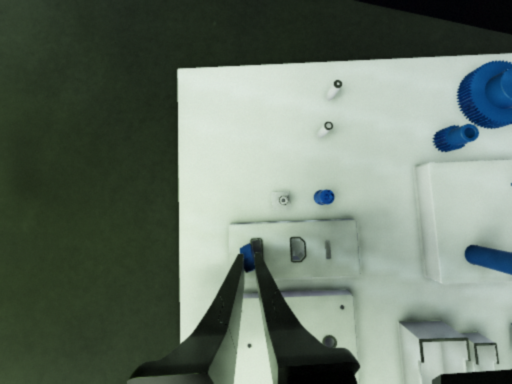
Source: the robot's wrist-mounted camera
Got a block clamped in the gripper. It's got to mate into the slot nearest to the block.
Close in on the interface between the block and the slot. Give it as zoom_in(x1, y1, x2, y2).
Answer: zoom_in(200, 200, 300, 300)
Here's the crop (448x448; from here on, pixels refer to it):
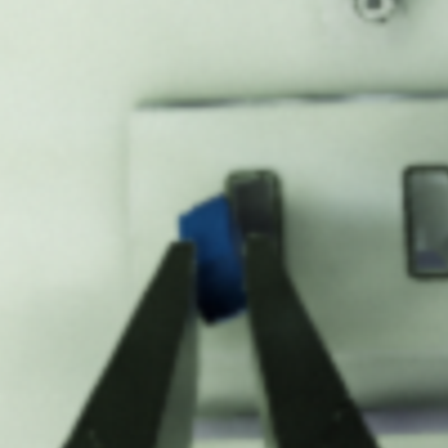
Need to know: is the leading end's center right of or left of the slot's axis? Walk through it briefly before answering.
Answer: Leading end at (225, 241), slot at (254, 229)
Gap along the axis ≈ 0.9 mm
Pushed straight in, it lands at (225, 239)
Its miss has a component of 27.4 px left
Scale that way ≈ 4.98 px/mm
Offset = 27.4 / 4.98 = 5.5 mm
Final answer: Left
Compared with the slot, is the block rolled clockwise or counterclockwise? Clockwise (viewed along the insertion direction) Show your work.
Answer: Across its leading end, its midline runs from (210, 247) to (240, 234)
Matched to the slot, that would run from (209, 241) to (242, 240)
So it's rolled about 21° counterclockwise
Final answer: Counterclockwise
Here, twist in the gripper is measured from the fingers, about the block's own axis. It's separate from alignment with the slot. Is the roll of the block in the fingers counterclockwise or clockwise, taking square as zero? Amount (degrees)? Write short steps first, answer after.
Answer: Across its leading end, its midline runs from (210, 247) to (240, 234)
Square in the fingers, that would run from (209, 242) to (242, 240)
So it's rolled about 20° counterclockwise
Final answer: Counterclockwise, 20°
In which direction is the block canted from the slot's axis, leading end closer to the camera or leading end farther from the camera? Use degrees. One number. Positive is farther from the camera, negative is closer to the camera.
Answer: 0
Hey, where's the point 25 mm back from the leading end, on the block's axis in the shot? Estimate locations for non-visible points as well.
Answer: (219, 286)
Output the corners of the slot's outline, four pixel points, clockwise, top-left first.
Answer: (233, 180), (271, 179), (275, 278), (237, 279)
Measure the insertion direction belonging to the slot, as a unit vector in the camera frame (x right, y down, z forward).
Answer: [0.01, 0.06, 1.00]
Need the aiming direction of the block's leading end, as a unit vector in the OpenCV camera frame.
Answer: [0.01, 0.07, 1.00]
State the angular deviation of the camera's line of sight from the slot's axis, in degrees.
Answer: 16°
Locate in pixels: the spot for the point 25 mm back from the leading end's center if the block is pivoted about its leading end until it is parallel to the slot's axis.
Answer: (218, 287)
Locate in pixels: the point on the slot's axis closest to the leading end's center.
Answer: (254, 230)
